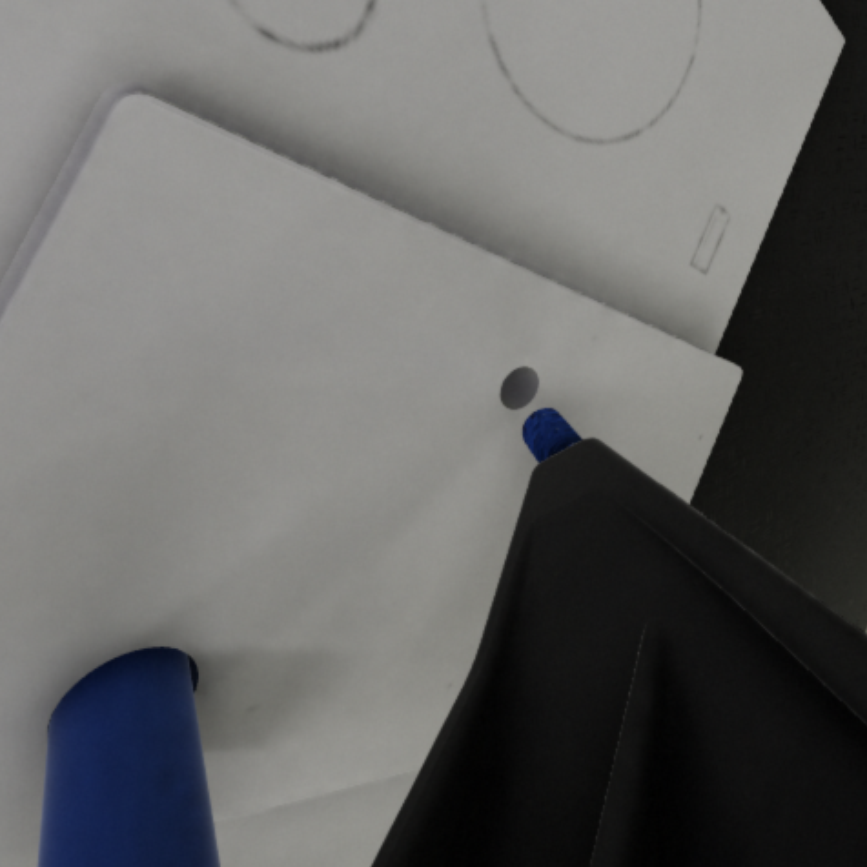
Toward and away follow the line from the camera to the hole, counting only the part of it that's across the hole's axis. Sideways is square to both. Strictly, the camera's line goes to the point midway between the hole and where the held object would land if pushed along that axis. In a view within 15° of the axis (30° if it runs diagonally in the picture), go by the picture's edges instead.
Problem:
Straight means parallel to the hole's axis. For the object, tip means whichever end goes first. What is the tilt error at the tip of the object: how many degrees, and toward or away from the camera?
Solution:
15.5° away from the camera
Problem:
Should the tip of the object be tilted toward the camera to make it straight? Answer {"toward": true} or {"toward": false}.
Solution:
{"toward": true}
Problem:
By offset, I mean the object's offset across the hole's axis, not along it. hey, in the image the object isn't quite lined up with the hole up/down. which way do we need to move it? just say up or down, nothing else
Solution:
up
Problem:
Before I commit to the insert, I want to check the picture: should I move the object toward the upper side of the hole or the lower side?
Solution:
Move it toward the upper side in the picture.
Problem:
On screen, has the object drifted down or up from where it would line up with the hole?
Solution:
Down
